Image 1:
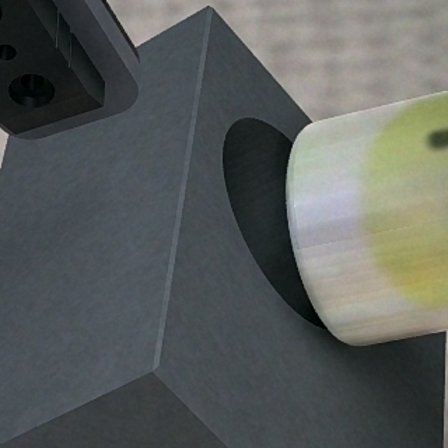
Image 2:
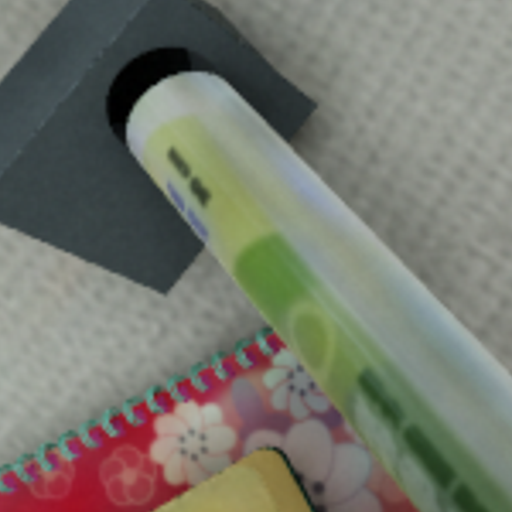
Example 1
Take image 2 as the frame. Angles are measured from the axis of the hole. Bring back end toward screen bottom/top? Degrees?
Toward screen top, 13.4°
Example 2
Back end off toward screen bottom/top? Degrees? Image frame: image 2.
Toward screen bottom, 13.4°
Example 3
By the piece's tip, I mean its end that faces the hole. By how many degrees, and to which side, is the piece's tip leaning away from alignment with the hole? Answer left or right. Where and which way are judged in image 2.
2.9 degrees, left
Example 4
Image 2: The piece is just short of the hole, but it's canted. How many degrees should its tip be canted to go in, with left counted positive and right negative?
-2.9°
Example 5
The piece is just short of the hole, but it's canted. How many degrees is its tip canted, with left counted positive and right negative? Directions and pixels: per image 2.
+2.9°
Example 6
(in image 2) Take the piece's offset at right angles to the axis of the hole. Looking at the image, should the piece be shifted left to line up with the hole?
Yes
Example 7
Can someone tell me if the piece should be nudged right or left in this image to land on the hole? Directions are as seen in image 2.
It should be nudged left.
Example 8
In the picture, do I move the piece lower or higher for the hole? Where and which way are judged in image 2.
Move it higher in the picture.
